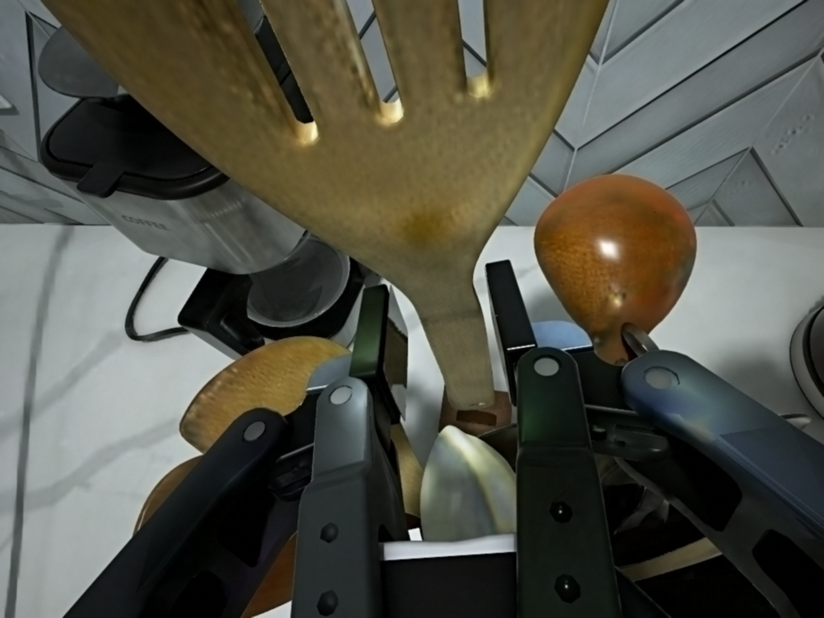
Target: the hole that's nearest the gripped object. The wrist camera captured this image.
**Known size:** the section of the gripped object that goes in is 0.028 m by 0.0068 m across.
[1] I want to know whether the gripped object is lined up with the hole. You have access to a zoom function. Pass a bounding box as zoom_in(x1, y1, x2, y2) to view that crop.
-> zoom_in(400, 330, 540, 470)
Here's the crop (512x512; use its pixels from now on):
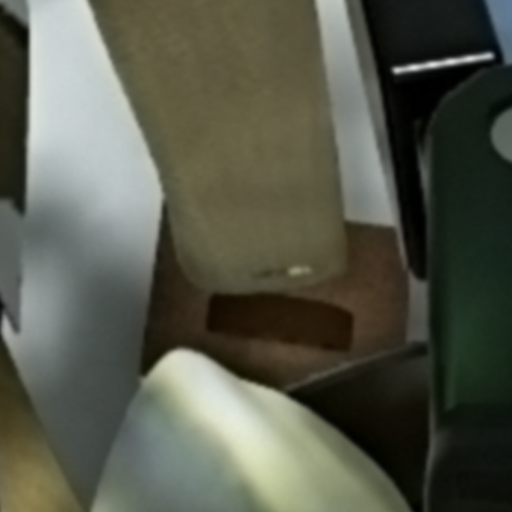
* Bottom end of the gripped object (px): (274, 275)
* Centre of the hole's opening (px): (279, 318)
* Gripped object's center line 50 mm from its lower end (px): (254, 216)
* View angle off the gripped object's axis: 10.9°
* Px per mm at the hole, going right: 4.6
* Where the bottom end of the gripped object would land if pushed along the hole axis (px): (269, 343)
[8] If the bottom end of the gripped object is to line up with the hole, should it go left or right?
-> Right
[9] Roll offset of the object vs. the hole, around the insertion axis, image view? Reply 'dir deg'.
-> ccw 14.1
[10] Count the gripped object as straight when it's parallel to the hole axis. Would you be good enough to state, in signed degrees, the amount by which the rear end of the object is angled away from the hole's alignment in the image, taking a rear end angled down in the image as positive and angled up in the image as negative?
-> +4.8°
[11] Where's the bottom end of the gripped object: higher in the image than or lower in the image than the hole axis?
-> Lower
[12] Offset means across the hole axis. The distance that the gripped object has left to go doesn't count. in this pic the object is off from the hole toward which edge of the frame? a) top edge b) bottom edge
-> b
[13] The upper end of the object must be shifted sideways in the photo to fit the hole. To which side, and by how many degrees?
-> Right, 4.9°
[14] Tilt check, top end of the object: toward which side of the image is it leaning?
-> Left
